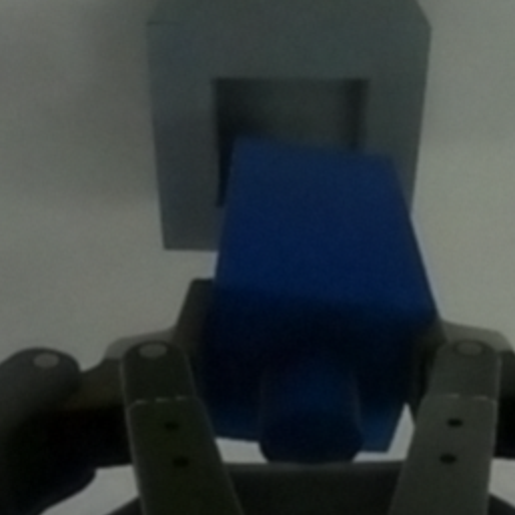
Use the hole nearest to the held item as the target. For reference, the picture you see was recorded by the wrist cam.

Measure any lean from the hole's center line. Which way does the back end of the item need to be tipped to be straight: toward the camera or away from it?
The back end needs to be tipped away from the camera.
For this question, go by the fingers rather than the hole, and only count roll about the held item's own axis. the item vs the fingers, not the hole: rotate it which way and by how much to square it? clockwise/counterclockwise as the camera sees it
counterclockwise, 9°
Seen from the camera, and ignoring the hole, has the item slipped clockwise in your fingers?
Yes
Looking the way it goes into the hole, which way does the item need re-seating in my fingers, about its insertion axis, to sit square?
Counterclockwise
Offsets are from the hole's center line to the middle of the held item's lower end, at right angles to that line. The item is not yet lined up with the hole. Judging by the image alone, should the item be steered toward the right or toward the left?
Toward the left
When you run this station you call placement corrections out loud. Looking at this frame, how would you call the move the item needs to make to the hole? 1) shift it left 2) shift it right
1
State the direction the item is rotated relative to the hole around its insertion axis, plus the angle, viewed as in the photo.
clockwise, 8°
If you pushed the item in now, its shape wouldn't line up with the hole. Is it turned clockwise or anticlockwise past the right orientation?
It's turned clockwise past it.
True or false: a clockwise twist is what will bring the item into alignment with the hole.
False
